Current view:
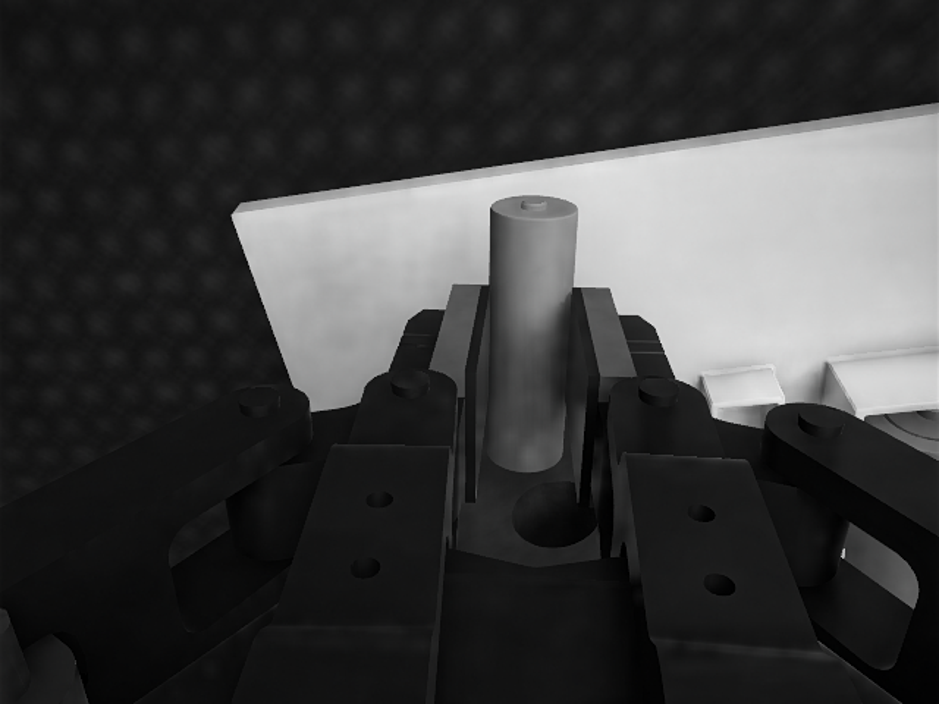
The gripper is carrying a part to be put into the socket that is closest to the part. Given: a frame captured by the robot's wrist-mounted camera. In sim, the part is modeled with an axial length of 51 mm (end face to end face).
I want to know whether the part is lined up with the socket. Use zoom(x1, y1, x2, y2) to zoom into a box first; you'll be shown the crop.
zoom(280, 150, 820, 690)
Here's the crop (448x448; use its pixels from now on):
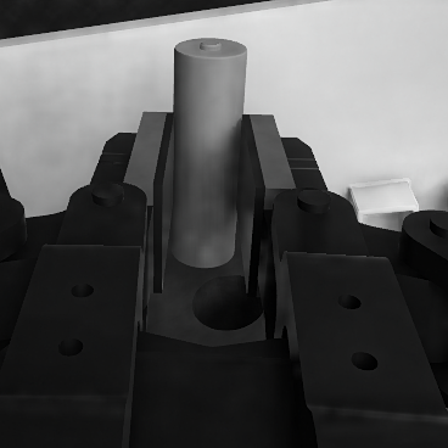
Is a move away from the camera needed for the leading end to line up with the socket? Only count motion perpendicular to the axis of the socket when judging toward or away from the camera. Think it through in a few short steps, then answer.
Leading end at (202, 251), socket at (228, 301)
Gap along the axis ≈ 10.1 mm
Pushed straight in, it lands at (208, 282)
Its miss has a component of 21.9 px away from the camera
Scale that way ≈ 2.95 px/mm
Offset = 21.9 / 2.95 = 7.4 mm
Answer: No
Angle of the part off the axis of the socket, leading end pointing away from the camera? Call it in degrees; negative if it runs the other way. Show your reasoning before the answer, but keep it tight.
If it were straight, the part would be seen about 49° from end-on
It's seen about 57° from end-on
Its back end leans 57 - 49 = 8° away from the camera, so its leading end points towards the camera
Answer: -8
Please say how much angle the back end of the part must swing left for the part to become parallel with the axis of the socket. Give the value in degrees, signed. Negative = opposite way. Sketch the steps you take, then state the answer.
Leading end at (202, 251)
50 mm back along its center line: (210, 46)
If it were straight, that would be at (168, 61)
The difference has a component of 45.1 px right
At about 4.99 px/mm, that's 45.1 / 4.99 = 9.0 mm
Its back end leans asin(9.0 / 50) = 10° that way, so its leading end points left
Answer: 10
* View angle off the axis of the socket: 44 degrees
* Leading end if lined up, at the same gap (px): (223, 270)
